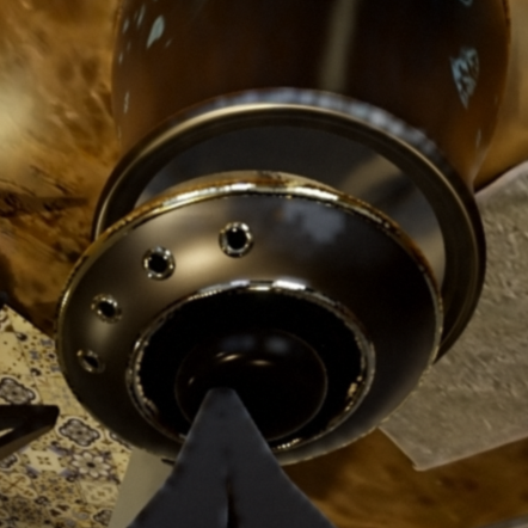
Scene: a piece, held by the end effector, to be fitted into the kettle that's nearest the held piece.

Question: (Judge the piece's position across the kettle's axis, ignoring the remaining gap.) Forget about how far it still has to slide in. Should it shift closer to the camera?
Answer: Yes
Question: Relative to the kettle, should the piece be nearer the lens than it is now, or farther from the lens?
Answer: Nearer
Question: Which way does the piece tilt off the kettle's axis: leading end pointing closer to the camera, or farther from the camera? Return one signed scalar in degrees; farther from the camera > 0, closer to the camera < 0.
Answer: +1
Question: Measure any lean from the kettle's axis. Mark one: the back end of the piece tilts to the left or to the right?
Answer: right
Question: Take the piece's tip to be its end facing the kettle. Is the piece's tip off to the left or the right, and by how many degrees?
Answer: The left, 10°
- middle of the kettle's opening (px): (275, 287)
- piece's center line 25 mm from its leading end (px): (251, 391)
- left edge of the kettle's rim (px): (102, 262)
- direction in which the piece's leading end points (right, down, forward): [-0.01, -0.62, 0.79]
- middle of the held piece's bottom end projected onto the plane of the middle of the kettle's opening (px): (246, 287)
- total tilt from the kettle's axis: 10 deg
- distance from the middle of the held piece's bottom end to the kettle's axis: 7.0 mm
